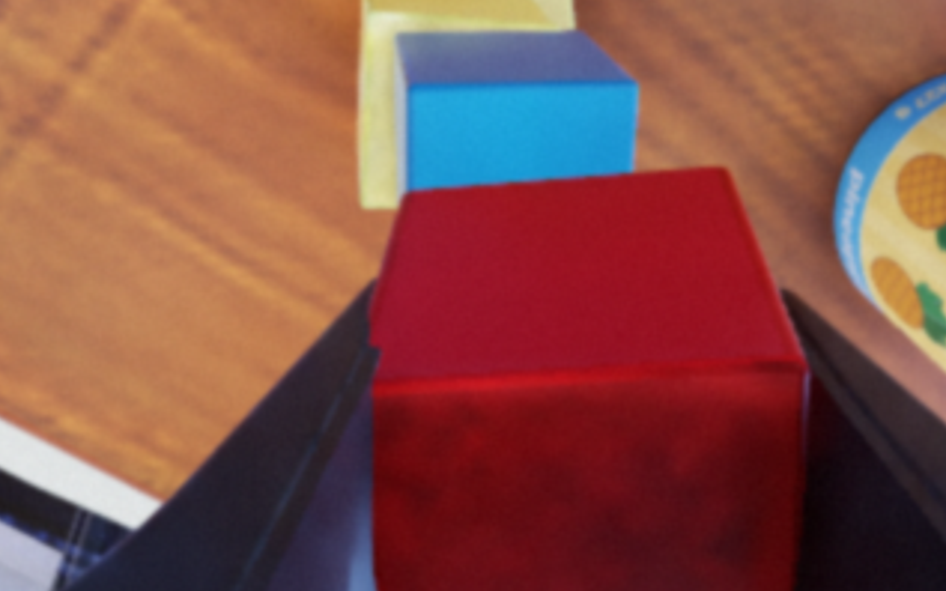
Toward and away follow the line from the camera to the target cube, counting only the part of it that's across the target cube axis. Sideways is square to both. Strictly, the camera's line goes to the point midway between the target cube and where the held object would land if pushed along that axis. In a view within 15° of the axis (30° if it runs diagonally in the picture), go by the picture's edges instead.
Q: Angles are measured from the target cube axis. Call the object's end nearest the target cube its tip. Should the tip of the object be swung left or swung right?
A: It should be swung left.
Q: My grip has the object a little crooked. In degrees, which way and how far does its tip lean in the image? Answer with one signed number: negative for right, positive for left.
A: -12°
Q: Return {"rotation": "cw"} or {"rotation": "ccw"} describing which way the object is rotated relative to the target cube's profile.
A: {"rotation": "ccw"}
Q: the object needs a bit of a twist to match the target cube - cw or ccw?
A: cw
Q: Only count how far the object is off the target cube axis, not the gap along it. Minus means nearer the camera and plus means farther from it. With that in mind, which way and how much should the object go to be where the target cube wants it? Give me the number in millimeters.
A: +1.6 mm
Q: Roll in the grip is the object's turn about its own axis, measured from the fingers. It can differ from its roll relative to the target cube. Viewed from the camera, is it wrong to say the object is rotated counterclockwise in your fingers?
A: No
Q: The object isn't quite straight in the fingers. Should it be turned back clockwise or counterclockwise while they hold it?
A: It should be turned back clockwise, 7 degrees.
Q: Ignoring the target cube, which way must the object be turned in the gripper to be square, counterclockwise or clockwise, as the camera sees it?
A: It must be turned clockwise in the gripper.
